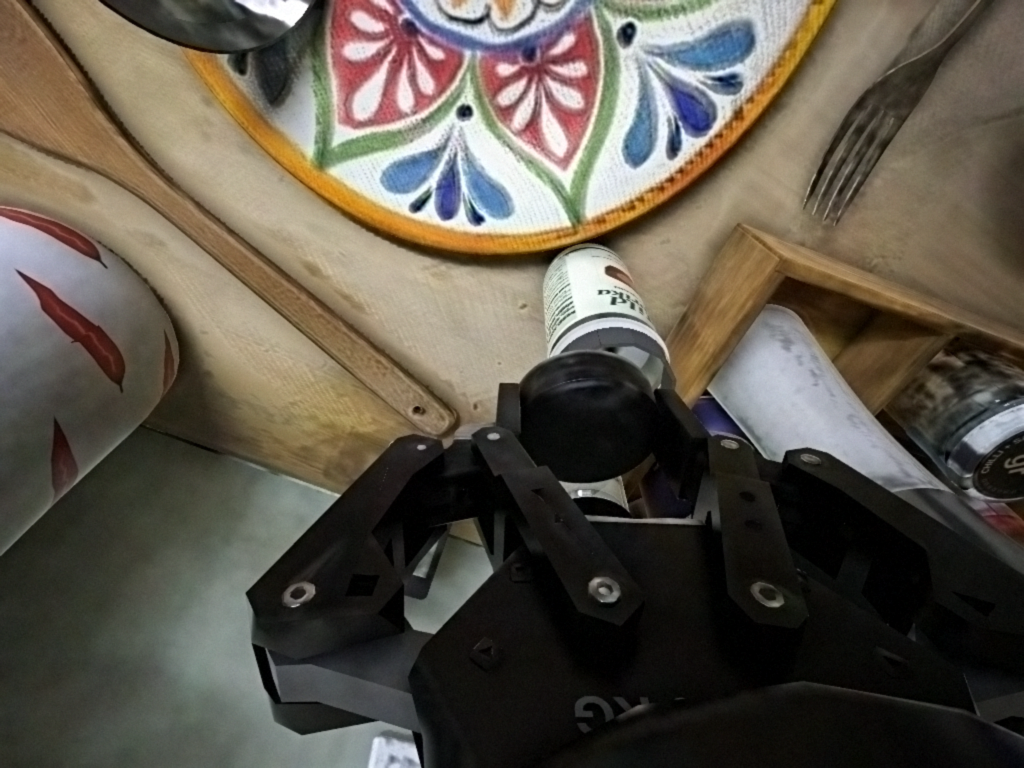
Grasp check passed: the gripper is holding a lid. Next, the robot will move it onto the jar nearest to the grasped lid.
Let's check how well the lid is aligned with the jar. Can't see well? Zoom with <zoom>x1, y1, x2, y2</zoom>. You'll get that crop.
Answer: <zoom>370, 230, 700, 560</zoom>
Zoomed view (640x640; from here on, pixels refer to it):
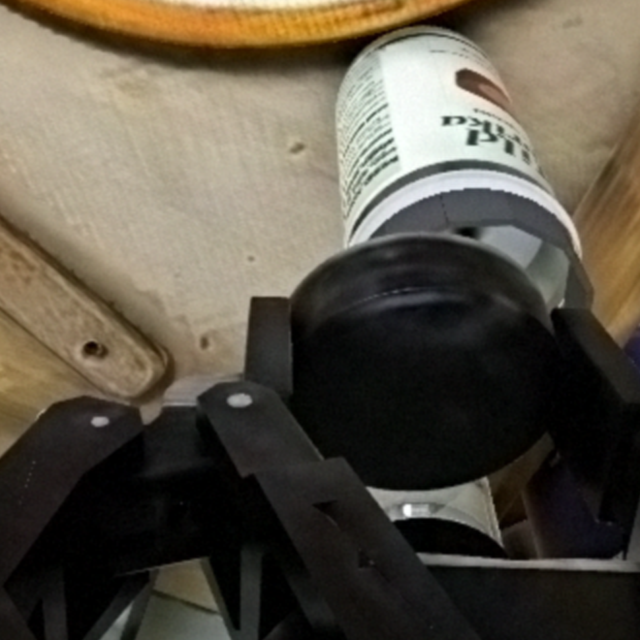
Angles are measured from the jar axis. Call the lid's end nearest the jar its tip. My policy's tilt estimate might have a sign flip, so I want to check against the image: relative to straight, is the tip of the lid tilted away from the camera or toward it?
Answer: The tip is tilted toward the camera.
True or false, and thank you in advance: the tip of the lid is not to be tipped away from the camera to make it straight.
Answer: False
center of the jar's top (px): [472, 320]
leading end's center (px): [411, 341]
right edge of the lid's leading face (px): [548, 314]
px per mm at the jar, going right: 5.4
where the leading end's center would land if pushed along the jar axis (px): [409, 333]
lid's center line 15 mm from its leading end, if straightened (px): [419, 393]
